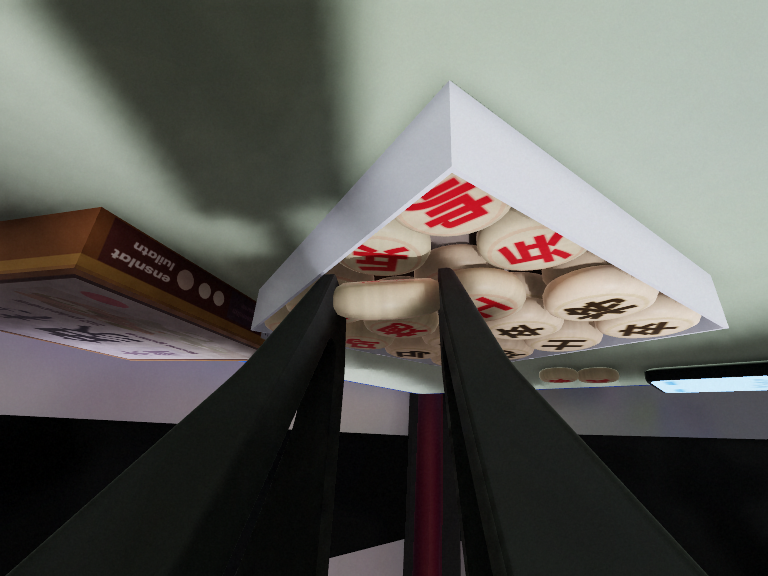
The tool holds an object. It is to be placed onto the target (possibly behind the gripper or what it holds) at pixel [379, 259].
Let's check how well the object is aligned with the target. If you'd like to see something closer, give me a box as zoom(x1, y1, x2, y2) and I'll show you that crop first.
zoom(310, 170, 530, 390)
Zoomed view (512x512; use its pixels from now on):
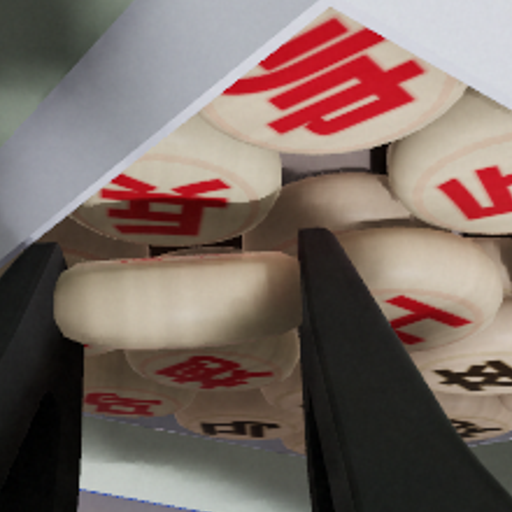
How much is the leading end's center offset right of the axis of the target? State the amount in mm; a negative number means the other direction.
+2.2
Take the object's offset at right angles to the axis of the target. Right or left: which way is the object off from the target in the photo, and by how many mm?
Right, 2.2 mm
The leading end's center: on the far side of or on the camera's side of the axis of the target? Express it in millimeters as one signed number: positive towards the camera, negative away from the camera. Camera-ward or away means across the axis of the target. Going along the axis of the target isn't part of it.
+4.5
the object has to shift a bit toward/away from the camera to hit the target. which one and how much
away, 4.5 mm
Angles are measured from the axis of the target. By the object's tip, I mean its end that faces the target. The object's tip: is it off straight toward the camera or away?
Toward, by 25°.
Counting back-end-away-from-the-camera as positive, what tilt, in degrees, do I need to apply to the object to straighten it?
-25 degrees
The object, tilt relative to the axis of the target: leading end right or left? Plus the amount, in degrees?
7° left
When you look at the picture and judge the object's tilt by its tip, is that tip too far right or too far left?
The tip is too far left.
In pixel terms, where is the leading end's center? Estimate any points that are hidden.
(179, 257)
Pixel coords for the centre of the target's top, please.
(161, 207)
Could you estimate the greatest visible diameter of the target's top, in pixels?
221
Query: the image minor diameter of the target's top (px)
103
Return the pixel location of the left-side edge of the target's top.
(50, 200)
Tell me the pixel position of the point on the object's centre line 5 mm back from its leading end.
(182, 305)
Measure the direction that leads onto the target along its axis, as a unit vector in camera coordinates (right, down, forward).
[0.05, -0.92, 0.39]
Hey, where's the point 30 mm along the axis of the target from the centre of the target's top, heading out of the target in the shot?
(143, 478)
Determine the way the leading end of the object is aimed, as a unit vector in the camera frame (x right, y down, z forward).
[-0.06, -1.00, -0.04]
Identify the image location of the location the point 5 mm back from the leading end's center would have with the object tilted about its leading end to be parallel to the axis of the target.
(177, 302)
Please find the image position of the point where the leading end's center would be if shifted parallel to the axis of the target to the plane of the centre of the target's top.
(183, 189)
